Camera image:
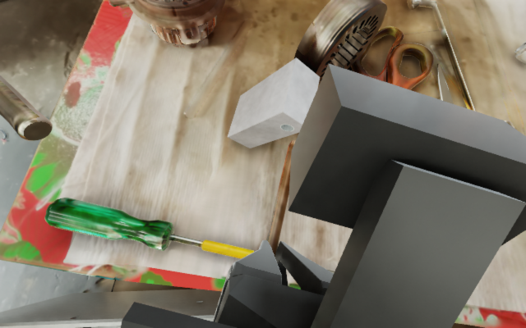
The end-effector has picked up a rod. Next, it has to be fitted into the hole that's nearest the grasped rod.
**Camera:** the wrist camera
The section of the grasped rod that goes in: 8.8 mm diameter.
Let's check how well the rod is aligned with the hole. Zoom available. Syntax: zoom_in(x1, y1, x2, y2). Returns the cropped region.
zoom_in(260, 100, 360, 200)
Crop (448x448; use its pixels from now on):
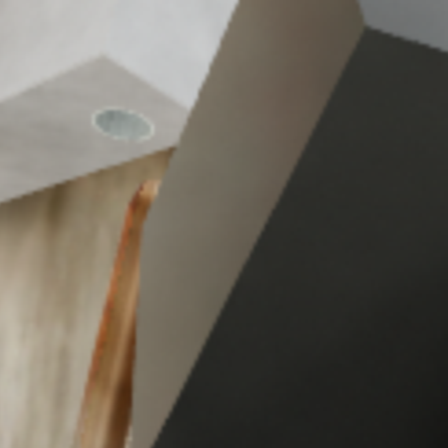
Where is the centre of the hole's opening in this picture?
(122, 125)
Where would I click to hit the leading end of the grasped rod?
(156, 188)
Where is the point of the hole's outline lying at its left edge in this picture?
(94, 119)
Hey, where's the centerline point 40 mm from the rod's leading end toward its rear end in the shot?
(108, 402)
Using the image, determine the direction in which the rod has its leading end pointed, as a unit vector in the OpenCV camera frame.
[0.24, -0.92, 0.32]
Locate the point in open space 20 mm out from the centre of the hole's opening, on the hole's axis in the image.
(99, 223)
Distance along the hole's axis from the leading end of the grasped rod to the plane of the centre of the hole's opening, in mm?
12 mm
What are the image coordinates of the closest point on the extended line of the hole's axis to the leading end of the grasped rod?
(109, 183)
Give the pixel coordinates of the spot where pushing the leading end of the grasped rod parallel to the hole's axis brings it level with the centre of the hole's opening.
(169, 129)
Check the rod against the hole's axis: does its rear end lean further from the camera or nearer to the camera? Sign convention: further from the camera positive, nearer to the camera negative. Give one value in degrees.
0
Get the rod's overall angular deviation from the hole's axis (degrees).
1 degree
